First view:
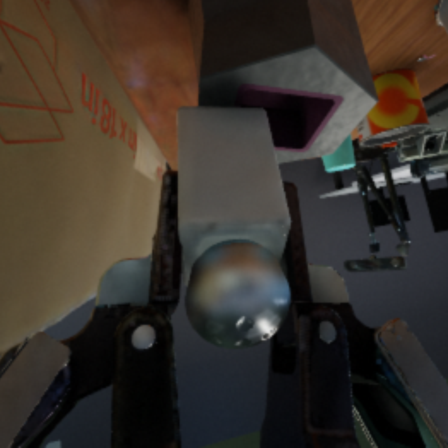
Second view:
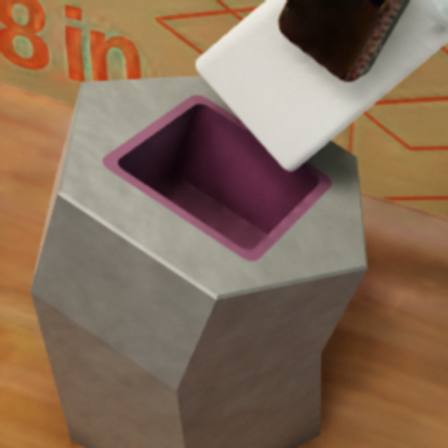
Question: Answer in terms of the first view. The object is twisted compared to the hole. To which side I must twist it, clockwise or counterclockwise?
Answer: Clockwise
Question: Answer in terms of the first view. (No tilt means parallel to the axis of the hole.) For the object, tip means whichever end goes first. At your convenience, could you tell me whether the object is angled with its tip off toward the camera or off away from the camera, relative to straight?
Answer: Away
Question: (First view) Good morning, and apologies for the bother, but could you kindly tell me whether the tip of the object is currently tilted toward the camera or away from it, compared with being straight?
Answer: Away
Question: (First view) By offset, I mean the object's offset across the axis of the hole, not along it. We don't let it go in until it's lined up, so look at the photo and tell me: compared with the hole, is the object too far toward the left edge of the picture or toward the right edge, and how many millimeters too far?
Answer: Toward the left edge, 25 mm
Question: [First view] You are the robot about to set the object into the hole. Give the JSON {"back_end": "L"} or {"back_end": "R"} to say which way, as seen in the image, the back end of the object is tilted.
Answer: {"back_end": "R"}
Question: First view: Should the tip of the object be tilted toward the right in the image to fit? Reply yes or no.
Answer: yes
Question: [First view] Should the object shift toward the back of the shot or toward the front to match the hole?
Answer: Toward the back
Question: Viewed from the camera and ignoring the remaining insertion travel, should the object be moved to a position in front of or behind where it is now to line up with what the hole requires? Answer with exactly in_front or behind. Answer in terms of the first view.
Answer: behind
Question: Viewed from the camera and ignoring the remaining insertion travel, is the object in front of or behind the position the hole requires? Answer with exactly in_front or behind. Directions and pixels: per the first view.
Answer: in_front
